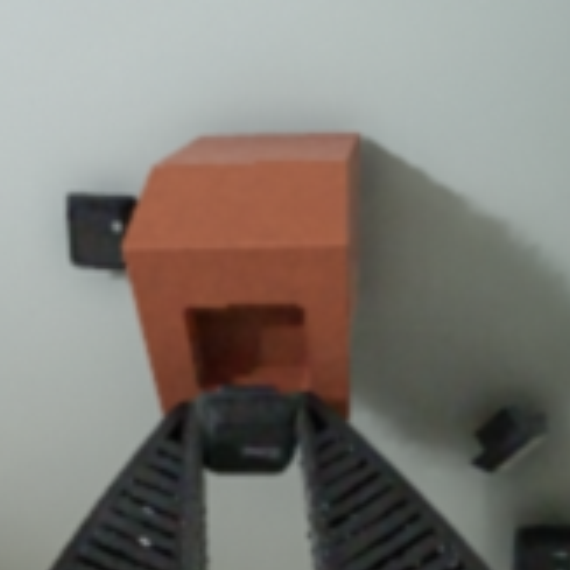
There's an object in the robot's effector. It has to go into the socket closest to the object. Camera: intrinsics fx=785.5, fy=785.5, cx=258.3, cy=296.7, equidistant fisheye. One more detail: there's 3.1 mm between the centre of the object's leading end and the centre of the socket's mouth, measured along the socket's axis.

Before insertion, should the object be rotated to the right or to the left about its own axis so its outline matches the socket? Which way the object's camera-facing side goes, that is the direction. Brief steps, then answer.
Across its leading end, its midline runs from (218, 404) to (275, 405)
Matched to the socket, that would run from (218, 407) to (275, 402)
So it's rolled about 10° to the right
Answer: left
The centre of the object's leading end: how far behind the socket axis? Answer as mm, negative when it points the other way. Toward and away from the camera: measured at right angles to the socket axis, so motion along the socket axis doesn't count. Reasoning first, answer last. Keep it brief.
Leading end at (247, 405), socket at (248, 350)
Gap along the axis ≈ 3.1 mm
Pushed straight in, it lands at (248, 392)
Its miss has a component of 41.1 px away from the viewer
Scale that way ≈ 4.0 px/mm
Offset = 41.1 / 4.0 = 10.3 mm
Answer: 10.3
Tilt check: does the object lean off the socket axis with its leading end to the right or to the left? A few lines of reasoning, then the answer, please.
Leading end at (247, 405)
10 mm back along its center line: (249, 449)
If it were straight, that would be at (241, 448)
The difference has a component of 8.4 px to the right
At about 5.97 px/mm, that's 8.4 / 5.97 = 1.4 mm
Its back end leans asin(1.4 / 10) = 8° that way, so its leading end points to the left
Answer: left
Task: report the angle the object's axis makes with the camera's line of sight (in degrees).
48 degrees
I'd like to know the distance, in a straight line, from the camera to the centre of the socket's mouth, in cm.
13.4 cm
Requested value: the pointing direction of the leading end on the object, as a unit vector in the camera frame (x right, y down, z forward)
[-0.05, -0.64, 0.77]
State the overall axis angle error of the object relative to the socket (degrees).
8 degrees
